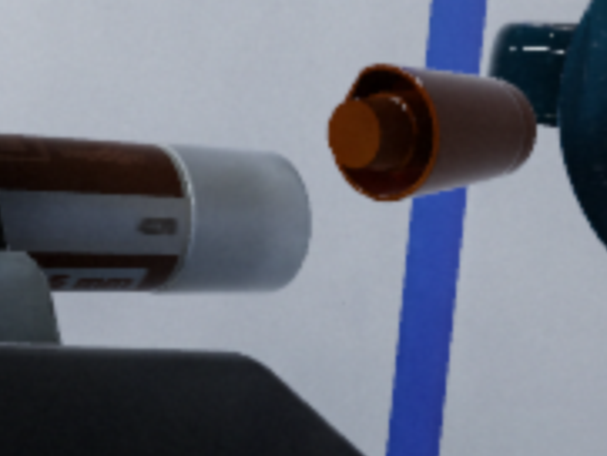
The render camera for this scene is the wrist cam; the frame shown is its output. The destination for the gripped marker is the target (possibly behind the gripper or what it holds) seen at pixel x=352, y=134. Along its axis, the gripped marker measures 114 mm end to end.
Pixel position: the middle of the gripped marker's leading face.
[264, 221]

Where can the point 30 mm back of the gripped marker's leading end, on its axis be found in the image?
[47, 213]

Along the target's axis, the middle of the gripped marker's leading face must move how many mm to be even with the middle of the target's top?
16 mm

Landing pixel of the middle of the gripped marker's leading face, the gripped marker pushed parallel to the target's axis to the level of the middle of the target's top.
[355, 212]

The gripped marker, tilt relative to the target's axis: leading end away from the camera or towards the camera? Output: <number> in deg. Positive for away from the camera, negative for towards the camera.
-4

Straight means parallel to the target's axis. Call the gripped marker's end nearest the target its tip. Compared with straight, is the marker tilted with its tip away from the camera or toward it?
It's tilted with its tip toward the camera.

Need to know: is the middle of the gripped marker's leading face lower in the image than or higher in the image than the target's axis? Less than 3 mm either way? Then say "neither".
Lower

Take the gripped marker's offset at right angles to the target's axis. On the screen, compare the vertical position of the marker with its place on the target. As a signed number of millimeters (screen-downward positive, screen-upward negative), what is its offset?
+10 mm

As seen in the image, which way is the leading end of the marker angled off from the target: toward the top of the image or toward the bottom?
bottom

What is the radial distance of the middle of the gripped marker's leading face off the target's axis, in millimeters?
10 mm
